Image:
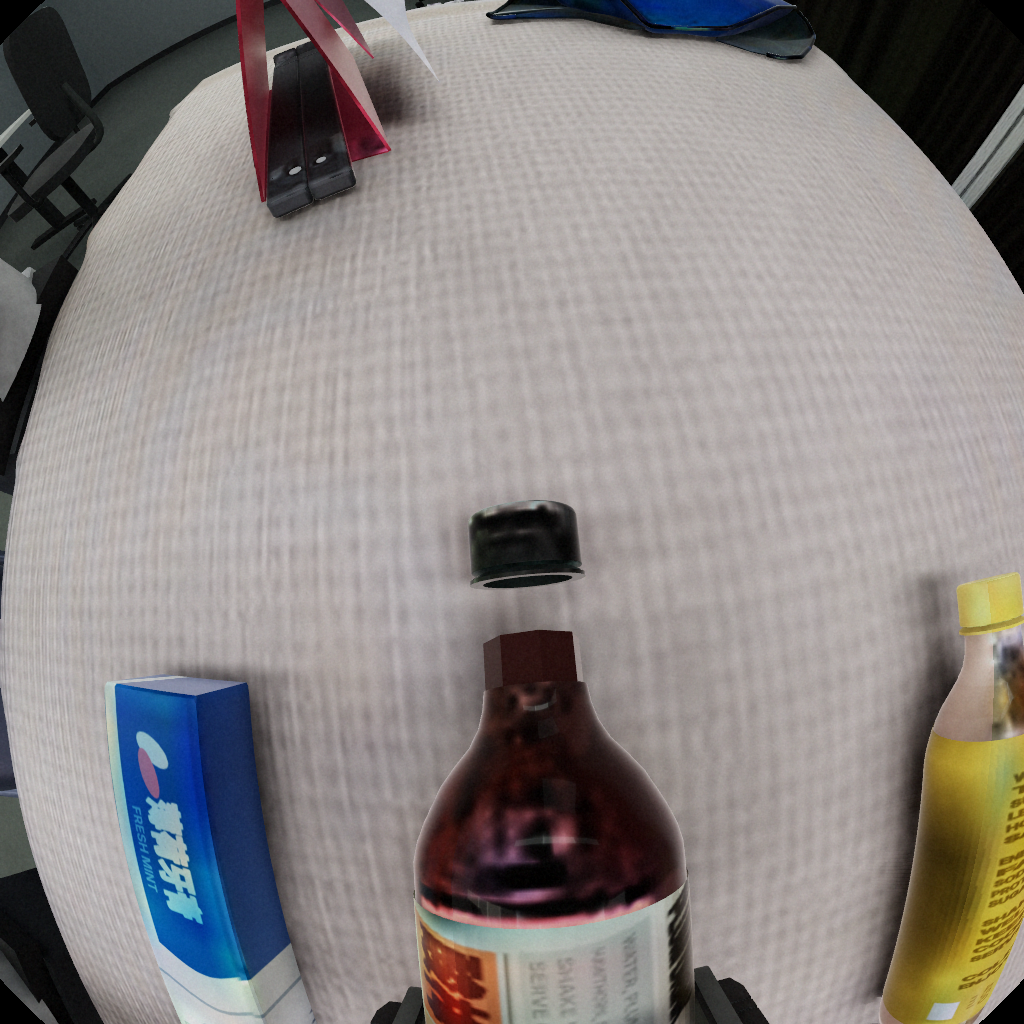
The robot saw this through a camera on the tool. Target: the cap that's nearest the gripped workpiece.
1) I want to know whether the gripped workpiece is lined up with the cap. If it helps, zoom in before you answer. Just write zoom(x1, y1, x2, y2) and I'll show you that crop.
zoom(220, 500, 710, 990)
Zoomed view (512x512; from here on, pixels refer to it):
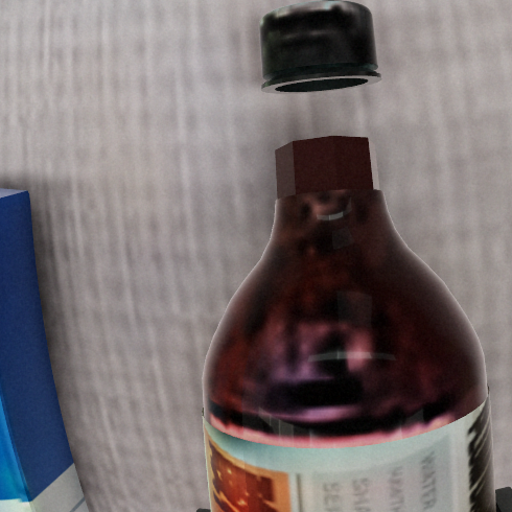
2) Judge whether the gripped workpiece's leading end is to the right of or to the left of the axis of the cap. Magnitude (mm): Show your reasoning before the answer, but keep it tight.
Leading end at (325, 147), cap at (321, 85)
Gap along the axis ≈ 15.2 mm
Pushed straight in, it lands at (319, 85)
Its miss has a component of 1.8 px to the left
Scale that way ≈ 4.12 px/mm
Offset = 1.8 / 4.12 = 0.4 mm
Answer: Left, 0.4 mm
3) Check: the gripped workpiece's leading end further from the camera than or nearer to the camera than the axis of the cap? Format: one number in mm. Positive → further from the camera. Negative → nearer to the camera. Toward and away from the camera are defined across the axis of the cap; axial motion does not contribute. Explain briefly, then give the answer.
Leading end at (325, 147), cap at (321, 85)
Gap along the axis ≈ 15.2 mm
Pushed straight in, it lands at (319, 85)
Its miss has a component of 0.8 px nearer to the camera
Scale that way ≈ 0.48 px/mm
Offset = 0.8 / 0.48 = 1.7 mm
Answer: -1.7
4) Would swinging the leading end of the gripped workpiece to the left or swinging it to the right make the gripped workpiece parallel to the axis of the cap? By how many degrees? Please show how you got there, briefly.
Leading end at (325, 147)
50 mm back along its center line: (342, 357)
If it were straight, that would be at (342, 343)
The difference has a component of 1.5 px to the left
At about 4.33 px/mm, that's 1.5 / 4.33 = 0.3 mm
Its tail end leans asin(0.3 / 50) = 0° that way
Answer: 0°
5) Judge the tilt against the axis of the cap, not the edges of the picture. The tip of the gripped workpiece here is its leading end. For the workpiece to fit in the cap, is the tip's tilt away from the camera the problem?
Yes
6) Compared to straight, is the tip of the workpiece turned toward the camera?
No
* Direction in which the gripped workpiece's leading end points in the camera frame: [-0.07, -0.87, 0.48]
